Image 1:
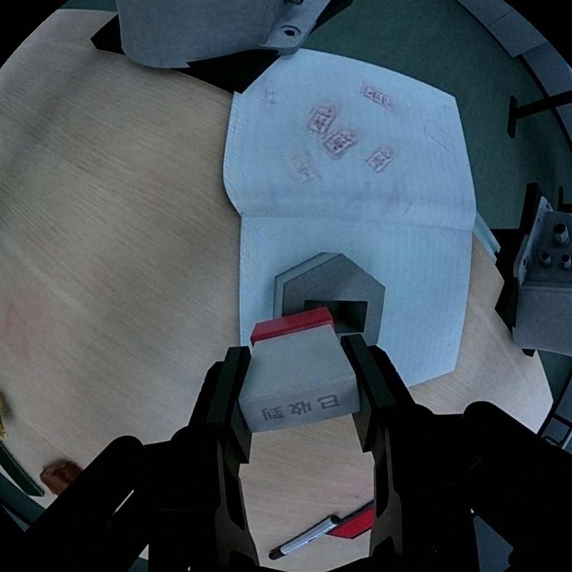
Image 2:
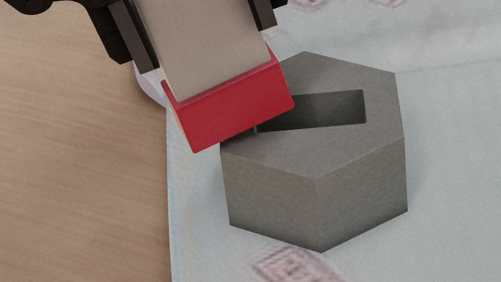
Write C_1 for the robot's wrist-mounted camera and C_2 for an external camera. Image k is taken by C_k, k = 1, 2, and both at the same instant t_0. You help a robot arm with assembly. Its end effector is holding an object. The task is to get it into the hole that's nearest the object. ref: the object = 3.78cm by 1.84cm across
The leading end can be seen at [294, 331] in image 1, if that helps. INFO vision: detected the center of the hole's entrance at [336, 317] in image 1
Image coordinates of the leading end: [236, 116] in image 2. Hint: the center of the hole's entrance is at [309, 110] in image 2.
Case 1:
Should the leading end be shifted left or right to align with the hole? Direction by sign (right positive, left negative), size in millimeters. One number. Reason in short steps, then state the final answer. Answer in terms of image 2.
Leading end at [236, 116], hole at [309, 110]
Gap along the axis ≈ 5.1 mm
Pushed straight in, it lands at [237, 128]
Its miss has a component of 72.8 px left
Scale that way ≈ 2.91 px/mm
Offset = 72.8 / 2.91 = 25.0 mm
Final answer: 25.0
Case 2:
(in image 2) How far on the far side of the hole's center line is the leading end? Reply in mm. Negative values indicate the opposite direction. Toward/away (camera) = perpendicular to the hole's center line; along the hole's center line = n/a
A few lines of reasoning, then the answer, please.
Image 2: leading end at [236, 116], hole at [309, 110]
Image 1: leading end at [294, 331], hole at [336, 317]
Let g be the gap along the axis, d the offset away from image 2's camera, and s the offset to the right in image 2
s ≈ -25.0 mm
In image 2 it looks 0.3 mm out along the axis: 0.79 g + 0.62 d + 0.02 s = 0.3
In image 1 it looks -13.4 mm out along the axis: 0.46 g - 0.5 d + 0.74 s = -13.4
Solving: g = 5.2 mm, d = -5.4 mm
Final answer: -5.4
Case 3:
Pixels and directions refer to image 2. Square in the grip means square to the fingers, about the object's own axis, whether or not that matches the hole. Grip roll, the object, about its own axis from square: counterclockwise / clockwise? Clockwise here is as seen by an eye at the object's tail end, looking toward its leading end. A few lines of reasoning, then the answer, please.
Across its leading end, its midline runs from [186, 140] to [286, 93]
Square in the fingers, that would run from [184, 135] to [288, 97]
So it's rolled about 8° counterclockwise
Final answer: counterclockwise
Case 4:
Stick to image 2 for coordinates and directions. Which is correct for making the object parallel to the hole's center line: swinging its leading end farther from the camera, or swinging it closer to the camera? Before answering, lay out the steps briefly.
Leading end at [236, 116]
30 mm back along its center line: [210, 50]
If it were straight, that would be at [227, 45]
The difference has a component of 1.5 px closer to the camera
At about 1.77 px/mm, that's 1.5 / 1.77 = 0.8 mm
Its tail end leans asin(0.8 / 30) = 2° that way, so its leading end points farther from the camera
Final answer: closer
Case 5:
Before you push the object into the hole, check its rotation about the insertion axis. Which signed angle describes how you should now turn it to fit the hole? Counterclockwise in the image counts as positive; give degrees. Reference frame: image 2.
-18°
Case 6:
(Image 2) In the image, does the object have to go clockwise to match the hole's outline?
Yes.
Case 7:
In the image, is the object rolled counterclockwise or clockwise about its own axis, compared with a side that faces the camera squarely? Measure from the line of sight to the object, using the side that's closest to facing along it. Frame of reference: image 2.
counterclockwise
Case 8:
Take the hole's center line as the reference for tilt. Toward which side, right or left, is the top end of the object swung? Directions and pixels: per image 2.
left
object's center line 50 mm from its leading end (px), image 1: [298, 381]
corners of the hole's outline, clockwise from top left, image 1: [304, 299], [367, 301], [363, 332], [301, 333]
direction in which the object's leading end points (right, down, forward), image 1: [0.01, -0.17, 0.99]
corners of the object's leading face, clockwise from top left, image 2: [178, 125], [277, 79], [295, 107], [194, 155]
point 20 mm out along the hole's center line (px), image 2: [304, 64]
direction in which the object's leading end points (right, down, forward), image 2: [0.28, 0.72, 0.64]
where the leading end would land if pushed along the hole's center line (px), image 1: [292, 328]
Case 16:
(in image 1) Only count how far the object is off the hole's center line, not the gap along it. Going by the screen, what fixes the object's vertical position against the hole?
Bring it higher
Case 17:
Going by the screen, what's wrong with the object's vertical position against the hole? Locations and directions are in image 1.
It's low
